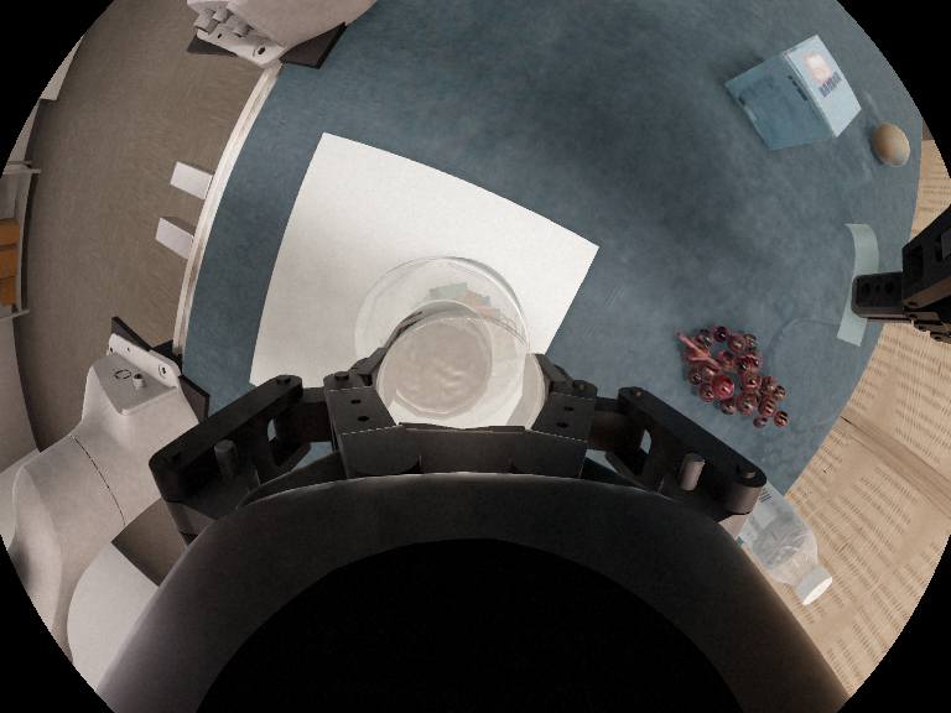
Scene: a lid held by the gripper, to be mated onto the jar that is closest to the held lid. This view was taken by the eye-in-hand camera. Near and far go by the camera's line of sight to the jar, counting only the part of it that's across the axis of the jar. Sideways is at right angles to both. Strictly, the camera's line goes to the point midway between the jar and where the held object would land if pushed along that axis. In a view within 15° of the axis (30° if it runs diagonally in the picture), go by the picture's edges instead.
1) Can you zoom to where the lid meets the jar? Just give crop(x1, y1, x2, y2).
crop(340, 190, 640, 490)
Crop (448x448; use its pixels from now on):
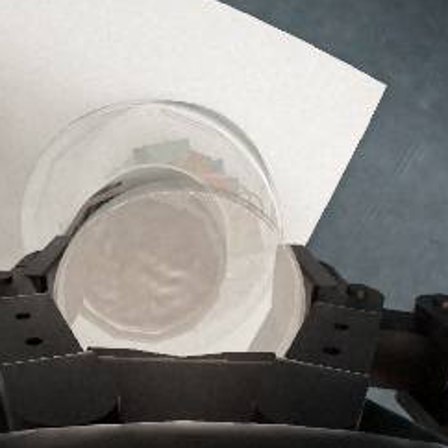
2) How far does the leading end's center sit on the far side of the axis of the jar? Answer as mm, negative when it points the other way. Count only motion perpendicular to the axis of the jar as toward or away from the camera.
-9
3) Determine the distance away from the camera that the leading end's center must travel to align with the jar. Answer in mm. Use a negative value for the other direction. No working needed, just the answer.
9
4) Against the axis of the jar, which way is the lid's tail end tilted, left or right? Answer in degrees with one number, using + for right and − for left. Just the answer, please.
5
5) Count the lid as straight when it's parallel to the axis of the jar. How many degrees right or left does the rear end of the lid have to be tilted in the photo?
5° left.
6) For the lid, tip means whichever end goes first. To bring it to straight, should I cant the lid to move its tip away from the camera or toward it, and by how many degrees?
Tip toward the camera, 2°
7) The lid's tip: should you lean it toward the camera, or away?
toward
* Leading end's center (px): (179, 300)
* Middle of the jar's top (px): (139, 269)
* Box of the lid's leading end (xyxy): [59, 180, 298, 401]
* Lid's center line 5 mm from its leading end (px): (179, 308)
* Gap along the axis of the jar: 34 mm
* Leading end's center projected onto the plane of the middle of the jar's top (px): (189, 257)
